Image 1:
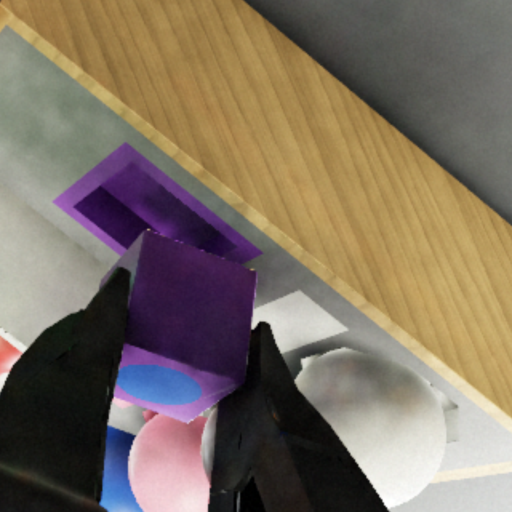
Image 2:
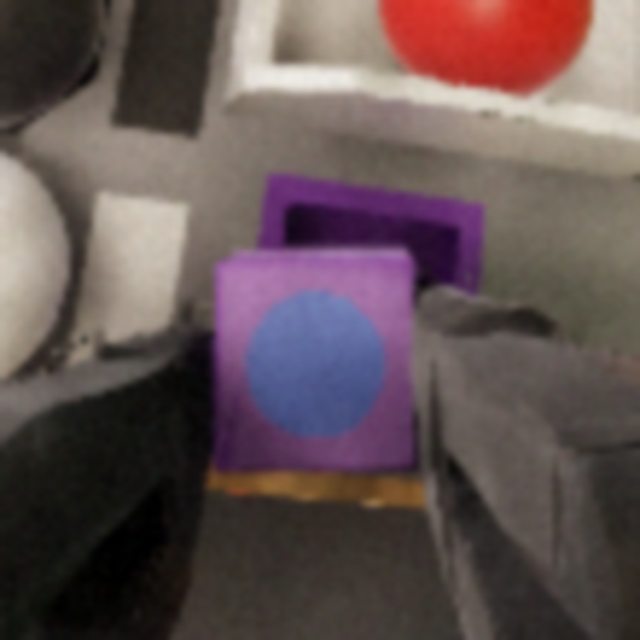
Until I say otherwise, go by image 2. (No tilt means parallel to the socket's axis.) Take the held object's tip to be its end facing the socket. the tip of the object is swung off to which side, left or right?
right

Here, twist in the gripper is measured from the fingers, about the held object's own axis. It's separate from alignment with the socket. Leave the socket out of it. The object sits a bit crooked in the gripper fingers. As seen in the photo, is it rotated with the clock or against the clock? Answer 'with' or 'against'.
with

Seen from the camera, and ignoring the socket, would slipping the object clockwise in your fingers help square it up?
No

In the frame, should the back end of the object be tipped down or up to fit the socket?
up

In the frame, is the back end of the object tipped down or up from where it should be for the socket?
down

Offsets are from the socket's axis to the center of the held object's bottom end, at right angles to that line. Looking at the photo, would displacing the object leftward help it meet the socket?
No

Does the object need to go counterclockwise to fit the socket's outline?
No

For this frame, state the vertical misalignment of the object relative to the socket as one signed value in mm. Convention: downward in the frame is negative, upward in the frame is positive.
-3.6 mm
